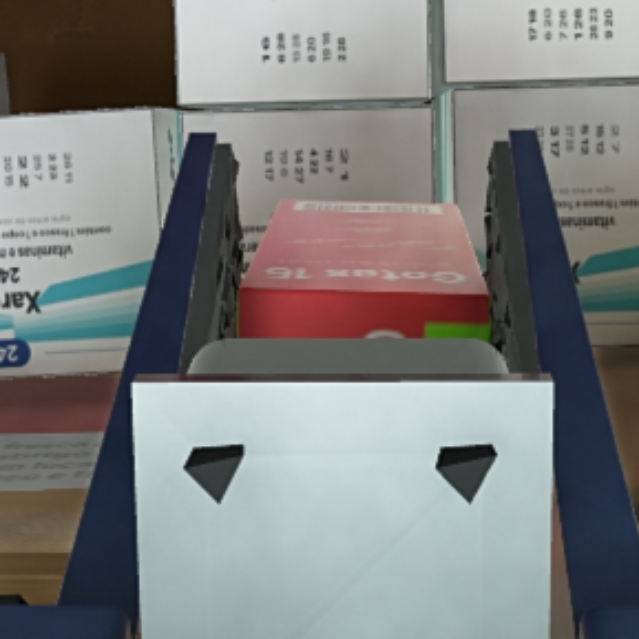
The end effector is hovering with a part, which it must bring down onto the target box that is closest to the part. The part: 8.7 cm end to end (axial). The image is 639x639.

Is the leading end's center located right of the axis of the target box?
yes
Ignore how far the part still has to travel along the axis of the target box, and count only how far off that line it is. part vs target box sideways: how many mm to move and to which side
14.2 mm, left
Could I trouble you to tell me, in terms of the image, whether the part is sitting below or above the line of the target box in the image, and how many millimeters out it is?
Below, 6.0 mm
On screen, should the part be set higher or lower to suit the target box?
higher
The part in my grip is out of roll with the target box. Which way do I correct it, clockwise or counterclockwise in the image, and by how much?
Counterclockwise, by 3°.
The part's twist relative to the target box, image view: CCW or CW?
CW
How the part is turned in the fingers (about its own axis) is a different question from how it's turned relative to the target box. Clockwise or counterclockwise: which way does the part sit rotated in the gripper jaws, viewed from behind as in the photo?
Clockwise
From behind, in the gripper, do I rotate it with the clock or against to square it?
against
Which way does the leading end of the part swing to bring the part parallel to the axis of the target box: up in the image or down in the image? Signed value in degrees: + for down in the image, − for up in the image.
5
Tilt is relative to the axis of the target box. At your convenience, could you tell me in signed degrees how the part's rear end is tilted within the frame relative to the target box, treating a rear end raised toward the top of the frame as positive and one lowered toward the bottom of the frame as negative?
-5°
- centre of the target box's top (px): [310, 241]
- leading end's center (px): [365, 305]
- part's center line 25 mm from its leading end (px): [364, 334]
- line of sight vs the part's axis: 12°
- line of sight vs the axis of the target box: 5°
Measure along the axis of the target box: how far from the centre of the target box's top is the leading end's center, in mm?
Unclear when looking along the axis: probably 75 to 114 mm. A look from the side would help.
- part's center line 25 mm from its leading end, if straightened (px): [364, 321]
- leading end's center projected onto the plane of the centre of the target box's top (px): [368, 265]
